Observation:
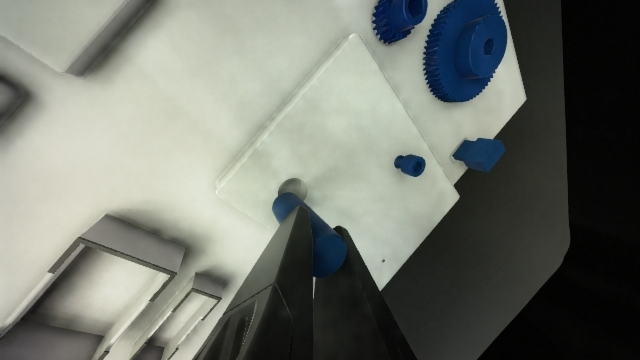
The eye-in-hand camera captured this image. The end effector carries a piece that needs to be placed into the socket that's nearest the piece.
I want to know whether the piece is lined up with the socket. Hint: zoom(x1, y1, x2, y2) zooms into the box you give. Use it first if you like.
zoom(190, 100, 360, 270)
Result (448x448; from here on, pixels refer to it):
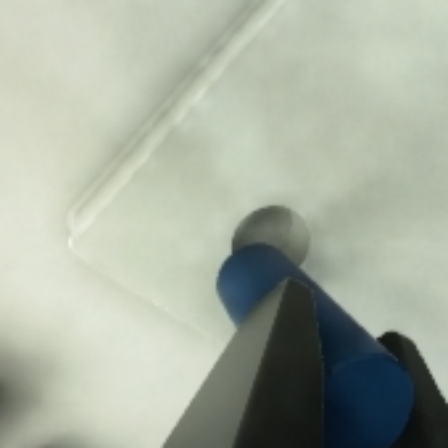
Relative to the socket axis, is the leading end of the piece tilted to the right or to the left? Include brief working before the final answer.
Leading end at (255, 280)
30 mm back along its center line: (306, 345)
If it were straight, that would be at (299, 359)
The difference has a component of 8.6 px to the right
At about 6.23 px/mm, that's 8.6 / 6.23 = 1.4 mm
Its tail end leans asin(1.4 / 30) = 3° that way, so its leading end points to the left
Answer: left
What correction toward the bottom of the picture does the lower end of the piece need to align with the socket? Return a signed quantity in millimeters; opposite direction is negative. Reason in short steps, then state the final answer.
Leading end at (255, 280), socket at (272, 244)
Gap along the axis ≈ 2.8 mm
Pushed straight in, it lands at (252, 274)
Its miss has a component of 26.6 px toward the bottom of the picture
Scale that way ≈ 4.38 px/mm
Offset = 26.6 / 4.38 = 6.1 mm
Answer: -6.1
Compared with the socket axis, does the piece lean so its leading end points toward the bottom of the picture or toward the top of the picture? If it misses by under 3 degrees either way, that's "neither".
down
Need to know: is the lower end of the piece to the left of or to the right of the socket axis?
left
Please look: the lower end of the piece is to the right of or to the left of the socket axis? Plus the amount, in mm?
left, 4.6 mm
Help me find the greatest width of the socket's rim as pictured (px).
82 px
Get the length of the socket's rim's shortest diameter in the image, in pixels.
72 px
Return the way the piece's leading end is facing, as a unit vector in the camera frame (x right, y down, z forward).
[-0.41, -0.23, 0.88]
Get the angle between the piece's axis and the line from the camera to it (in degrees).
26 degrees
